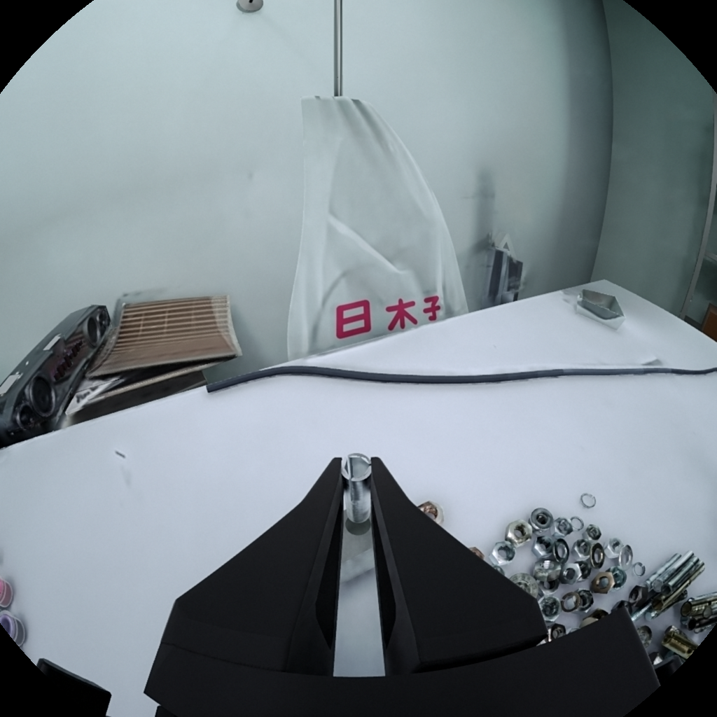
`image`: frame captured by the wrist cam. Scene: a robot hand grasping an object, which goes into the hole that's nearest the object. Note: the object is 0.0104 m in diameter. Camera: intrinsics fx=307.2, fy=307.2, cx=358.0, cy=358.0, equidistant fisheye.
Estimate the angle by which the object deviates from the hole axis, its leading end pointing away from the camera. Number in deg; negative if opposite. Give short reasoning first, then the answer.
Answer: If it were straight, the object would be seen about 28° from end-on
It's seen about 19° from end-on
Its top leans 28 - 19 = 9° nearer to the camera, so its leading end points further from the camera
Final answer: 9

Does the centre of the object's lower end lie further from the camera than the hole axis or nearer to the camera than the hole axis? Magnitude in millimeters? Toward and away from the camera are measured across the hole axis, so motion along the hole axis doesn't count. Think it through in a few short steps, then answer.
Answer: Leading end at (358, 512), hole at (358, 524)
Gap along the axis ≈ 7.5 mm
Pushed straight in, it lands at (358, 519)
Its miss has a component of 4.8 px further from the camera
Scale that way ≈ 1.83 px/mm
Offset = 4.8 / 1.83 = 2.6 mm
Final answer: 2.6 mm further

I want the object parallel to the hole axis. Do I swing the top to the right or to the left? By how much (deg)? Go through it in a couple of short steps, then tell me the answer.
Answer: Leading end at (358, 512)
30 mm back along its center line: (357, 487)
If it were straight, that would be at (358, 476)
The difference has a component of 1.0 px to the left
At about 2.68 px/mm, that's 1.0 / 2.68 = 0.4 mm
Its top leans asin(0.4 / 30) = 1° that way, so its leading end points to the right
Final answer: 1° right

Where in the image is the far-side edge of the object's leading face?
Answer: (358, 501)

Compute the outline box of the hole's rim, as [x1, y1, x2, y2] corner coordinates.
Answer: [345, 513, 370, 535]

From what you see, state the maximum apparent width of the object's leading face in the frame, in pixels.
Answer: 23

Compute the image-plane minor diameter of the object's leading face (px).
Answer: 21

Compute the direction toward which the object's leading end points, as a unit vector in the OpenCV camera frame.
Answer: [0.02, 0.74, 0.68]
